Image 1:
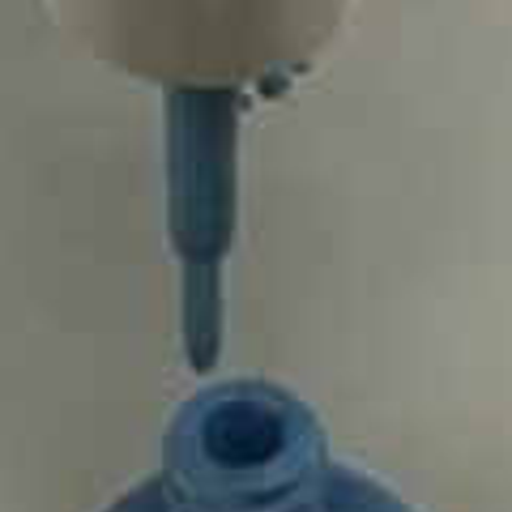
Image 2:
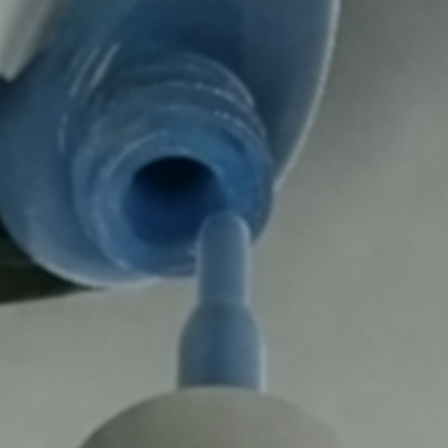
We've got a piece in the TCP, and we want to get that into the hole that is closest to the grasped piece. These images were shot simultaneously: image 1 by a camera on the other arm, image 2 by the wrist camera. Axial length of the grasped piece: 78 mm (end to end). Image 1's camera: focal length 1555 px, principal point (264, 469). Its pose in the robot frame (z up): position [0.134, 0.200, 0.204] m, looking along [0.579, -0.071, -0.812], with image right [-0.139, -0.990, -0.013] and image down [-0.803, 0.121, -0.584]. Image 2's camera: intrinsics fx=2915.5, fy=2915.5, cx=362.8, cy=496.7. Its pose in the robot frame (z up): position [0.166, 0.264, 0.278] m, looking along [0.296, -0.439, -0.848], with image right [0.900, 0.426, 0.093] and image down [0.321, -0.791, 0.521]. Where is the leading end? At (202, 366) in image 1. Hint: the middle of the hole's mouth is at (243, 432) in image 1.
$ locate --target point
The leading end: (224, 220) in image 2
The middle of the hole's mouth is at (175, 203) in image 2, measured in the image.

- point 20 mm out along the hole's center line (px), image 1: (235, 242)
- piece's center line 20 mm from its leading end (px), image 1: (201, 169)
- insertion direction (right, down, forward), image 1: [0.01, 0.58, 0.81]
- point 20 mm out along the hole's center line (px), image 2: (188, 357)
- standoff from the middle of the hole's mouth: 6 mm
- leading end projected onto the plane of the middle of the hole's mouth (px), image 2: (219, 179)
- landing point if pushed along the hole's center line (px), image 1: (205, 416)

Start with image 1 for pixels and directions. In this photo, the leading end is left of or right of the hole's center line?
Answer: left

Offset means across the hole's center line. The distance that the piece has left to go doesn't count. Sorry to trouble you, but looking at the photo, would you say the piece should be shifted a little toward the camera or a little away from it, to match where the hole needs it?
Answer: toward

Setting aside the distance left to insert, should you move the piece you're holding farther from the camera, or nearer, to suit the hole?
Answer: Nearer

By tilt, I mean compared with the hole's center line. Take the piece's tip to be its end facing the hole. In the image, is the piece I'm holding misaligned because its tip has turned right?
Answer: No

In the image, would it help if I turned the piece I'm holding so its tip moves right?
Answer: Yes

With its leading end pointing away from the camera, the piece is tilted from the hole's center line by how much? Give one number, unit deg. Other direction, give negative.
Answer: 3

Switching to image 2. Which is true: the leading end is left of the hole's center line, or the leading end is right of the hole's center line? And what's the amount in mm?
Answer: right, 3 mm

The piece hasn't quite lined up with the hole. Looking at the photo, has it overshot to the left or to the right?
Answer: It has overshot to the right.
